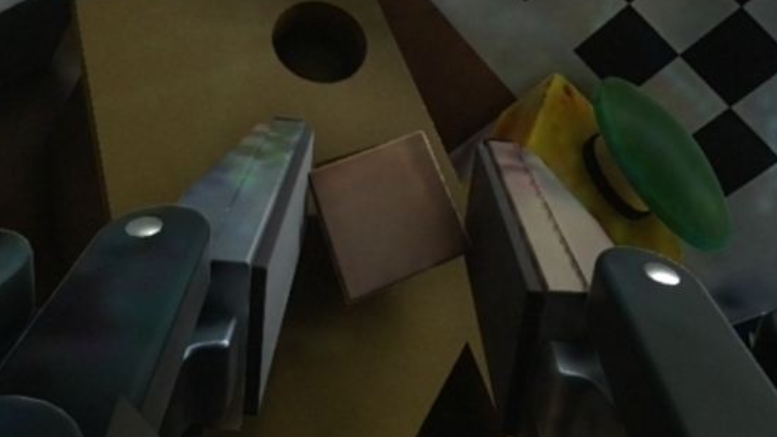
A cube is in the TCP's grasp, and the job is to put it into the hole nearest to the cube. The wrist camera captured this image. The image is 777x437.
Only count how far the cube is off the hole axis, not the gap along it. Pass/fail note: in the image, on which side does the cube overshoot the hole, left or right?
Left
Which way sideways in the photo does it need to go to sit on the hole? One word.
right
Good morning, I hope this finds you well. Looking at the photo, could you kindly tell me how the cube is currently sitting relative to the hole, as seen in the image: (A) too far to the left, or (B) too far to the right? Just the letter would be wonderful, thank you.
A
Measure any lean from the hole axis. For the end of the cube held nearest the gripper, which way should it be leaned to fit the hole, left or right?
right
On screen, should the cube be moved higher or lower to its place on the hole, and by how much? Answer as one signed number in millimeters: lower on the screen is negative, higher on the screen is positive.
+6.3 mm
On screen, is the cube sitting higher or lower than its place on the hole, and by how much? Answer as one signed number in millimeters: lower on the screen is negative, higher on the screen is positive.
-6.3 mm
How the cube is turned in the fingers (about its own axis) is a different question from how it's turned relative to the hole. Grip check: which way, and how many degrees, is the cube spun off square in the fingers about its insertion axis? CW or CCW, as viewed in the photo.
CCW 26°
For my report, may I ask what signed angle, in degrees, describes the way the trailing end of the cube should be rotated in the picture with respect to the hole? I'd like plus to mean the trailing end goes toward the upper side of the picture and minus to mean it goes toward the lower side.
+8°
